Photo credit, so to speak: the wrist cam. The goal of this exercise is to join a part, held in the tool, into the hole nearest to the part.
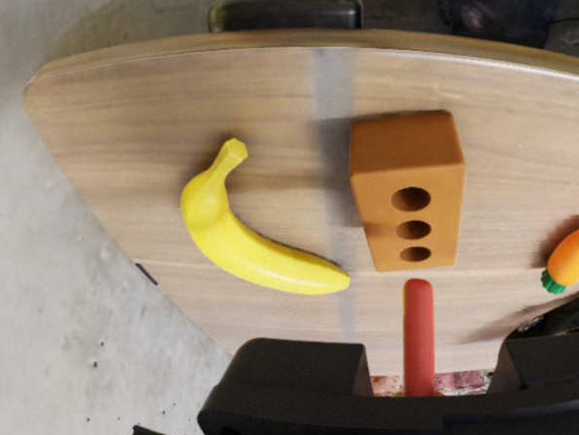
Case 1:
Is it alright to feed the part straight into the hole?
No. Swing the part's tail end 8° right, pivoting on its leading end. Shift the part 4.4 mm away from the camera. Then guide it straight in.
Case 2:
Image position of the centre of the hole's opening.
(412, 230)
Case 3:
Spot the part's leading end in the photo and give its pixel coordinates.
(417, 280)
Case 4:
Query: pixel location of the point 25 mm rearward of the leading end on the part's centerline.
(414, 328)
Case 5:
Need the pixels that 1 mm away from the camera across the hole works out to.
1.0
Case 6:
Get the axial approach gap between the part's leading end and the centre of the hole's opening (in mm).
33.0 mm
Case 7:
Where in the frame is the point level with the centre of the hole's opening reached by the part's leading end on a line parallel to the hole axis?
(412, 226)
